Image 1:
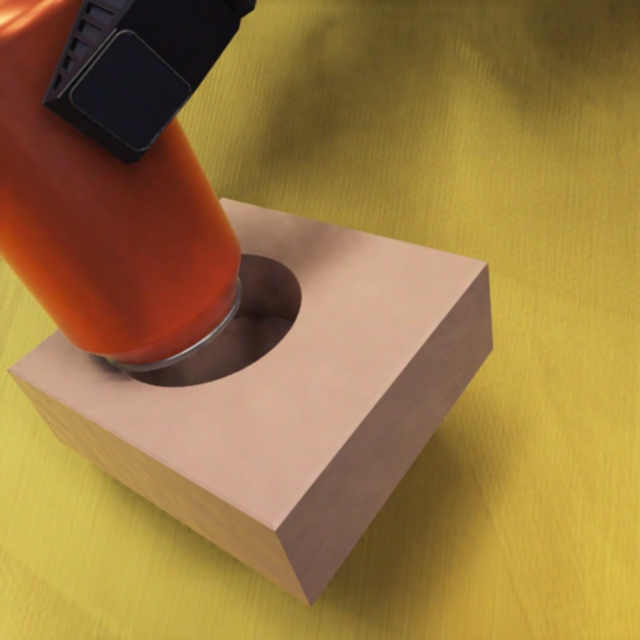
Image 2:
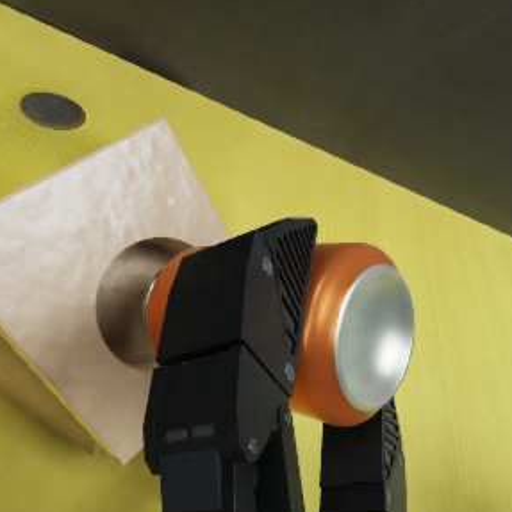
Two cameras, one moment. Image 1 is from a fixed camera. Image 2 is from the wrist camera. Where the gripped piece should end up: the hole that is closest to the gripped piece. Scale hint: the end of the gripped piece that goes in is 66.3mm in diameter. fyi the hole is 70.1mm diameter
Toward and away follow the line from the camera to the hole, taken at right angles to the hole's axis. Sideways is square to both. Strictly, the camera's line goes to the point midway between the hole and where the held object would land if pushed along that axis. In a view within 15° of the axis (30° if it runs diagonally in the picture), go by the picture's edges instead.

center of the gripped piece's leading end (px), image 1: [172, 314]
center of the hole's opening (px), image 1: [206, 313]
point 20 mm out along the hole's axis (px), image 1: [187, 270]
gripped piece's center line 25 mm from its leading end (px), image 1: [138, 261]
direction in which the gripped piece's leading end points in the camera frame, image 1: [0.32, 0.71, 0.63]
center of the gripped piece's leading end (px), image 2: [188, 310]
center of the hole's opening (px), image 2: [166, 306]
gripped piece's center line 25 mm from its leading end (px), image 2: [218, 314]
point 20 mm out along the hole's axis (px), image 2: [184, 308]
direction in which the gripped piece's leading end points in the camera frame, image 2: [-0.72, -0.08, 0.68]
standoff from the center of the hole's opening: 0.0031 m
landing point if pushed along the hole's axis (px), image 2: [186, 309]
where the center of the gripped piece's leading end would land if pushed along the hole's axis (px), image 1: [175, 321]

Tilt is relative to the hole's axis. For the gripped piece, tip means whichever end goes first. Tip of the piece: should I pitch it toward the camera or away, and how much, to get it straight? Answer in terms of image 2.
Away, 7°

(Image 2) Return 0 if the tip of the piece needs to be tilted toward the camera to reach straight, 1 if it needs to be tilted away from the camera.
1

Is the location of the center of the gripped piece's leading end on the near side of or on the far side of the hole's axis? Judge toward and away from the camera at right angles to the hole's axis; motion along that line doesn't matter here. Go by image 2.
far side

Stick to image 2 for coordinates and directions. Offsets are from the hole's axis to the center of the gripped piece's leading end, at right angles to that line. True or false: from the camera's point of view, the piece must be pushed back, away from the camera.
False

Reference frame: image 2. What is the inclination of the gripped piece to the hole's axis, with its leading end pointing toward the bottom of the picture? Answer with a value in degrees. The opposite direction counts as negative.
-1
